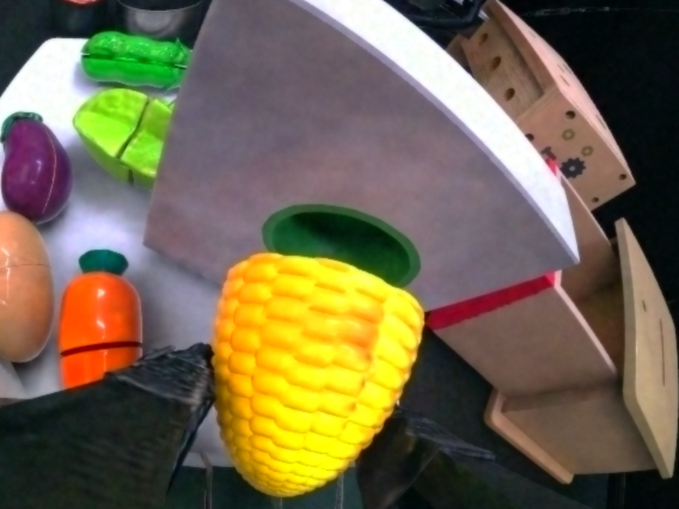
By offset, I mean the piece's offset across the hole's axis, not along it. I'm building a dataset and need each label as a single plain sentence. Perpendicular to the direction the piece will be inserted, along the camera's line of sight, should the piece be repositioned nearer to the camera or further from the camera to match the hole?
It should be repositioned further from the camera.
